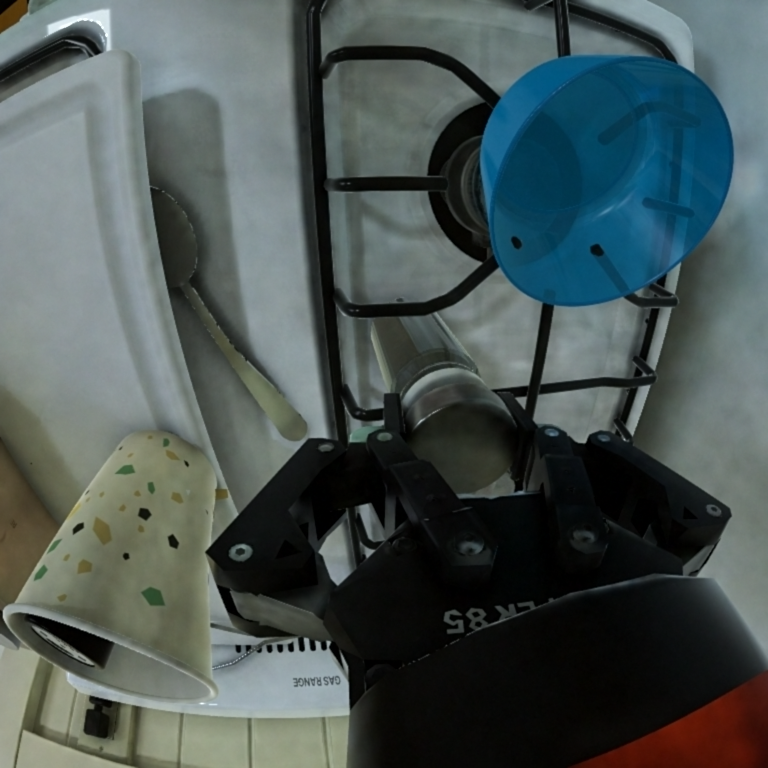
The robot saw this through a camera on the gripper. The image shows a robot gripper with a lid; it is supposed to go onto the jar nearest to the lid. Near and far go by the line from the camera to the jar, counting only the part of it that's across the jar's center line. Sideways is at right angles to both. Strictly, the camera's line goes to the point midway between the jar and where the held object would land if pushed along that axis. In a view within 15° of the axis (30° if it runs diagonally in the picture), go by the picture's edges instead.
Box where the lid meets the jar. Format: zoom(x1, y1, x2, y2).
zoom(370, 350, 530, 510)
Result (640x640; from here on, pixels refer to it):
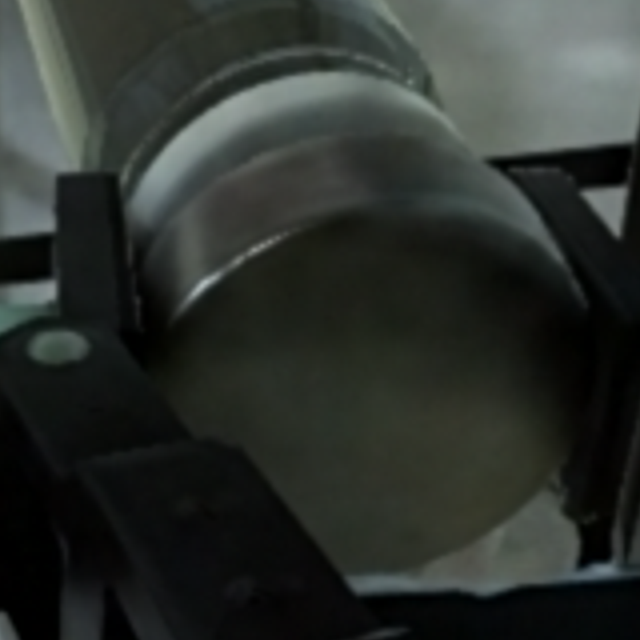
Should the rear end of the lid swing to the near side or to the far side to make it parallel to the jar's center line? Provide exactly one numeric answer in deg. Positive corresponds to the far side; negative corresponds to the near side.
6
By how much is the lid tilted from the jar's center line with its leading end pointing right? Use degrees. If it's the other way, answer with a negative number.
4
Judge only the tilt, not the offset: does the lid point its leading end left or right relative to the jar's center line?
right
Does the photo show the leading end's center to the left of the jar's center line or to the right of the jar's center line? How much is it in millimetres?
0.2 mm left
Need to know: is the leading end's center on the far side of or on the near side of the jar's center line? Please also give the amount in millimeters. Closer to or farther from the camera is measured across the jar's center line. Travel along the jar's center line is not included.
0.1 mm to the far side
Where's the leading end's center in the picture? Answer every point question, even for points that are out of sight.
(344, 326)
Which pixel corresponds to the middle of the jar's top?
(316, 265)
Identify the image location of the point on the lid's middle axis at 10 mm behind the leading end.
(364, 386)
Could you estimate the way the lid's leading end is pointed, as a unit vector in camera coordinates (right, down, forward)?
[-0.03, -0.46, 0.89]
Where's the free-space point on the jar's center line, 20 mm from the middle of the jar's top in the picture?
(375, 387)
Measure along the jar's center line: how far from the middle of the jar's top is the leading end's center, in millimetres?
10.2 mm
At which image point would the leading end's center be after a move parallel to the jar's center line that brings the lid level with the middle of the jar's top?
(315, 266)
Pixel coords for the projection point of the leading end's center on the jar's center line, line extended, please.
(345, 324)
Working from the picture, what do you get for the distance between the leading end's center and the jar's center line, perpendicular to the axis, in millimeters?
0.2
